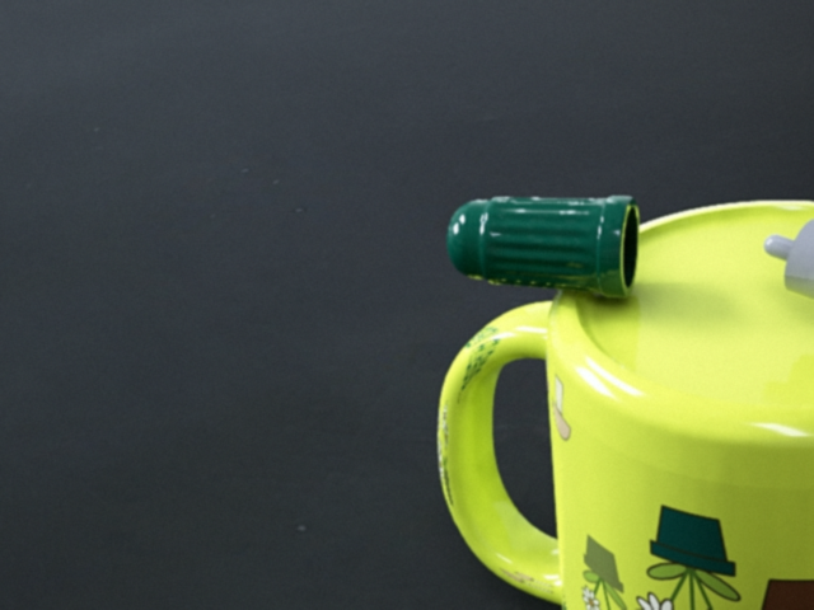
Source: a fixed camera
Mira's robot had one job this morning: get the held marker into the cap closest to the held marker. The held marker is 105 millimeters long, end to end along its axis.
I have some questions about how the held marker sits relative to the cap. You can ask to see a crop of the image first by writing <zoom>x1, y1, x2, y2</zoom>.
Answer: <zoom>494, 60, 814, 380</zoom>
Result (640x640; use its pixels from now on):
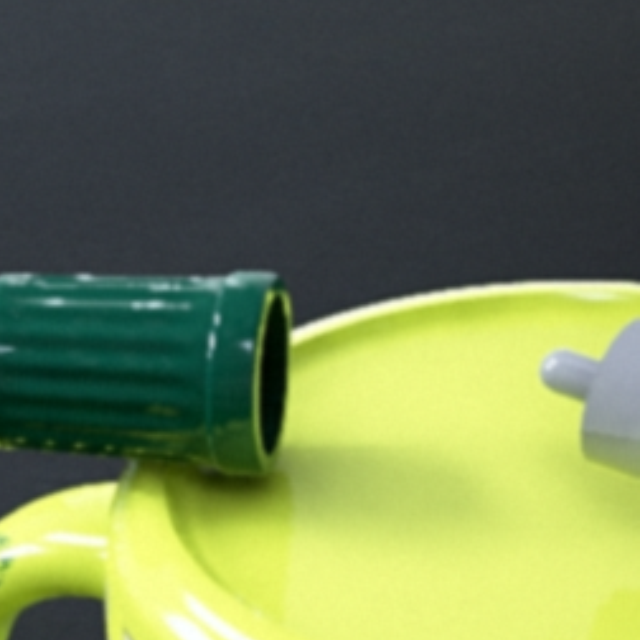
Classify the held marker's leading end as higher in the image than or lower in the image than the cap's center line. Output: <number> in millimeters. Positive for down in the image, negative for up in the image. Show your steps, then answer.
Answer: Leading end at [542, 364], cap at [273, 375]
Gap along the axis ≈ 24.6 mm
Pushed straight in, it lands at [265, 351]
Its miss has a component of 23.5 px up in the image
Scale that way ≈ 11.0 px/mm
Offset = 23.5 / 11.0 = 2.1 mm
=> -2.1
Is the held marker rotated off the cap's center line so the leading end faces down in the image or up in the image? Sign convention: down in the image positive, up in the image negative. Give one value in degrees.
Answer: -15
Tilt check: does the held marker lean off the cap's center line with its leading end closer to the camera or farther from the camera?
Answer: Farther
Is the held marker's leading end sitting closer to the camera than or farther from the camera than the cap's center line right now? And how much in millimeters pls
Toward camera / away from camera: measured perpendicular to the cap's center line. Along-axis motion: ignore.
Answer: Closer, 4.5 mm
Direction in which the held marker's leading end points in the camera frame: [-0.77, -0.33, 0.54]
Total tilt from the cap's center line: 23 deg
